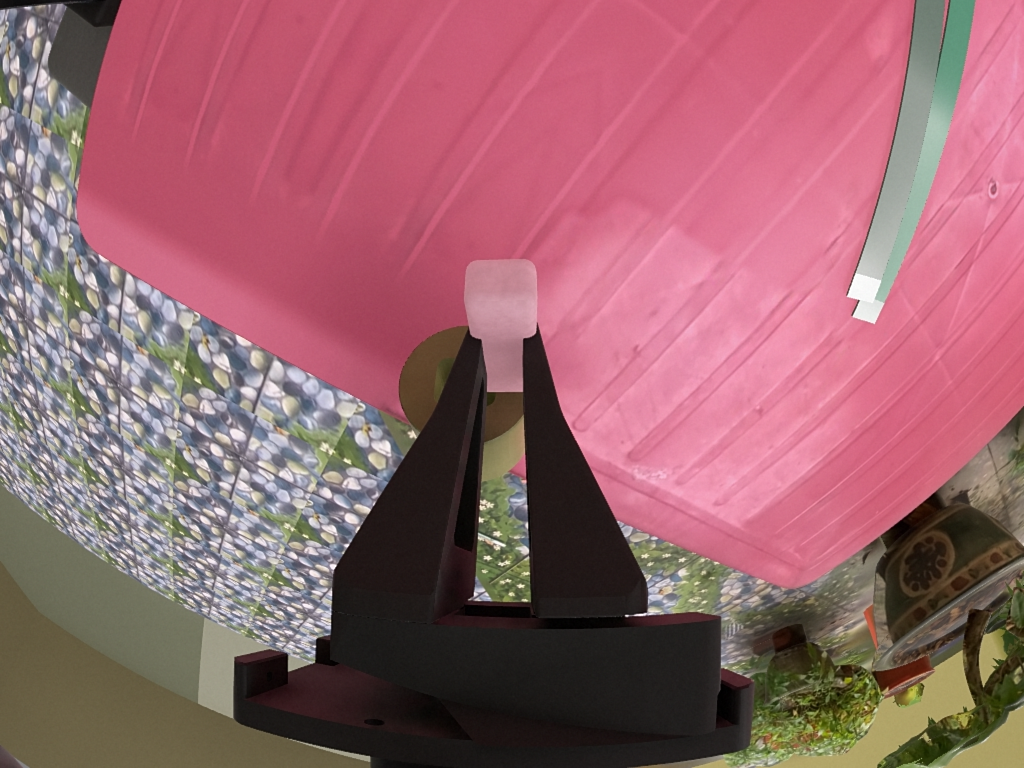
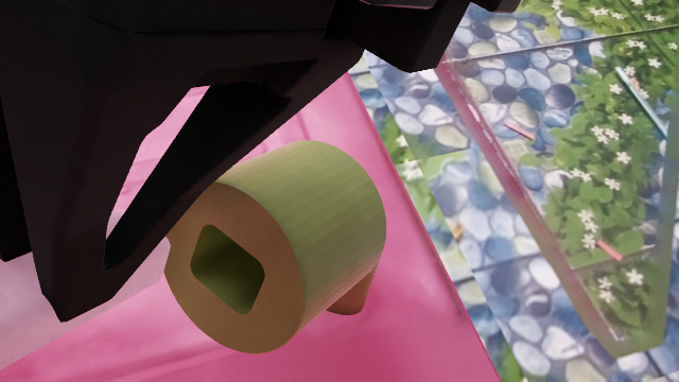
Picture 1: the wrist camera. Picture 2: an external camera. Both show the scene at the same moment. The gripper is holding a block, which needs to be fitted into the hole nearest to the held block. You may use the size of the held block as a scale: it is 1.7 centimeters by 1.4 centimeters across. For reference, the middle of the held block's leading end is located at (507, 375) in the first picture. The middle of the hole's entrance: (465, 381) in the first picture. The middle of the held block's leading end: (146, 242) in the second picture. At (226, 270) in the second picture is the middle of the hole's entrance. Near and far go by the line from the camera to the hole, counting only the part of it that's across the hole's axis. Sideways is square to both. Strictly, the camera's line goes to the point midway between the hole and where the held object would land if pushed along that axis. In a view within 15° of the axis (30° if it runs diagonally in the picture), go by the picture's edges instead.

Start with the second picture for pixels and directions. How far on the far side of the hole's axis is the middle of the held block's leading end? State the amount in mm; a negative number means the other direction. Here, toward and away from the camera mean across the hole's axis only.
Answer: 4
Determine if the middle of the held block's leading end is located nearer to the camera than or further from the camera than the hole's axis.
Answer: Further
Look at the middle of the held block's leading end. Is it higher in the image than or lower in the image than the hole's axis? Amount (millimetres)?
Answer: Higher, 15 mm
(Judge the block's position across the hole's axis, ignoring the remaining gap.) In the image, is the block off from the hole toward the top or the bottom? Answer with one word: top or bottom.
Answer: top
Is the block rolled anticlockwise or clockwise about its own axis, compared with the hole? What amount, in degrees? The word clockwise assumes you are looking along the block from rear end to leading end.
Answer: Anticlockwise, 2 degrees
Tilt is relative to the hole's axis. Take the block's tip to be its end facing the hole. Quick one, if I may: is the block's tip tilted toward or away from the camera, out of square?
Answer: Away
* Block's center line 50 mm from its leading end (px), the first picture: (500, 277)
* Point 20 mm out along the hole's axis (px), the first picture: (460, 352)
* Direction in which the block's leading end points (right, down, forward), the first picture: [0.03, 0.43, 0.90]
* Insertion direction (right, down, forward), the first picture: [0.00, 0.46, 0.89]
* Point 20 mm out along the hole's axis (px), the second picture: (170, 303)
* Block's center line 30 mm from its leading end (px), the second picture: (37, 294)
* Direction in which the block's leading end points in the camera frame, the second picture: [0.48, -0.28, 0.83]
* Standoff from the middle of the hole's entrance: 15 mm
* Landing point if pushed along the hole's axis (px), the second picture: (189, 222)
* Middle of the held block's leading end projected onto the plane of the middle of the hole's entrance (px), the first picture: (507, 395)
